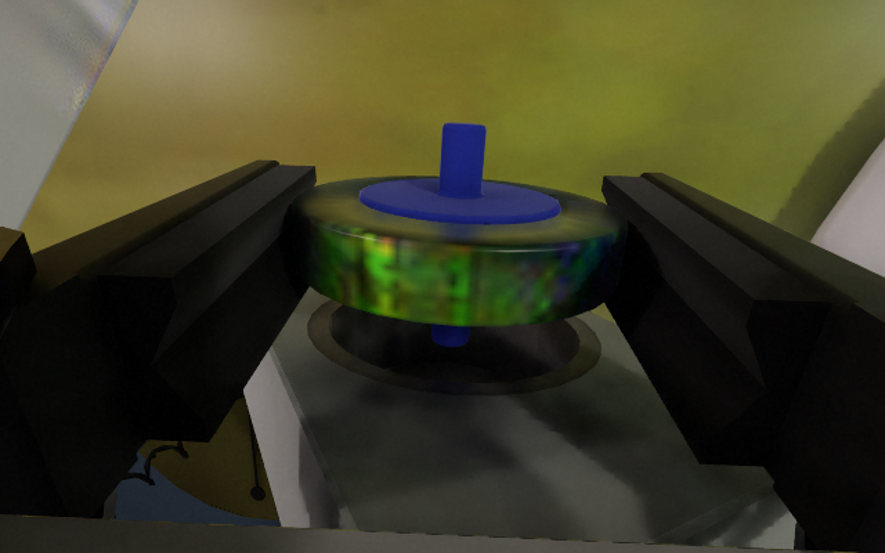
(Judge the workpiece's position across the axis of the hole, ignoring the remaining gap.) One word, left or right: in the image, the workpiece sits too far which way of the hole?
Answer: left
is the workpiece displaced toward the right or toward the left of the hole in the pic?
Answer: toward the left
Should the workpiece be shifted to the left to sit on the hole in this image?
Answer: No
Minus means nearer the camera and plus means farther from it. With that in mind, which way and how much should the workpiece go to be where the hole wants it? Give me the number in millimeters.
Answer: +19.6 mm
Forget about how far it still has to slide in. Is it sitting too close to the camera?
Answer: Yes
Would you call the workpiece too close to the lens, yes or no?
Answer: Yes
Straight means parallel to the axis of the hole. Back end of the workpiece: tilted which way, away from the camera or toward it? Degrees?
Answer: Toward the camera, 4°
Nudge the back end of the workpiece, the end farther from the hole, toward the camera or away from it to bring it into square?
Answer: Away from it
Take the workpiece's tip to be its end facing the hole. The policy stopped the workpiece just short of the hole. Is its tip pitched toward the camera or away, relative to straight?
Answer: Its tip is pitched away from the camera.
